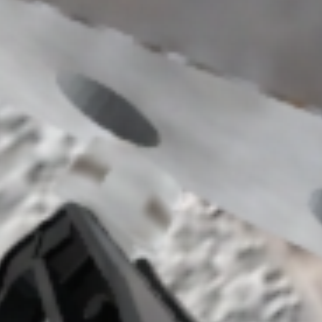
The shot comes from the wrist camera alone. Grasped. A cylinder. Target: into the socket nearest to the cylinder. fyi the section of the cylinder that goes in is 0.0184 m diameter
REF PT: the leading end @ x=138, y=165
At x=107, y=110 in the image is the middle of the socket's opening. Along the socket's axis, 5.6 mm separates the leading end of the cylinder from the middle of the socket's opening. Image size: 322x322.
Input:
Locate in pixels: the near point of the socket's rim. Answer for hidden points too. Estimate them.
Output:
x=116, y=92

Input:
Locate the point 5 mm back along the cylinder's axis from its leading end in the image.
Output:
x=121, y=192

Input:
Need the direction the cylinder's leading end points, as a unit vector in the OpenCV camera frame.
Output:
[0.50, -0.77, 0.39]

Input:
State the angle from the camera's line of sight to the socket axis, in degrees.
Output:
73

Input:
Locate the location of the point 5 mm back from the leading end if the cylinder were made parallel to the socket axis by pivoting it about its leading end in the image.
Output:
x=120, y=192

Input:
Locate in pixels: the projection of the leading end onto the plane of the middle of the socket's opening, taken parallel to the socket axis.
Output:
x=156, y=136
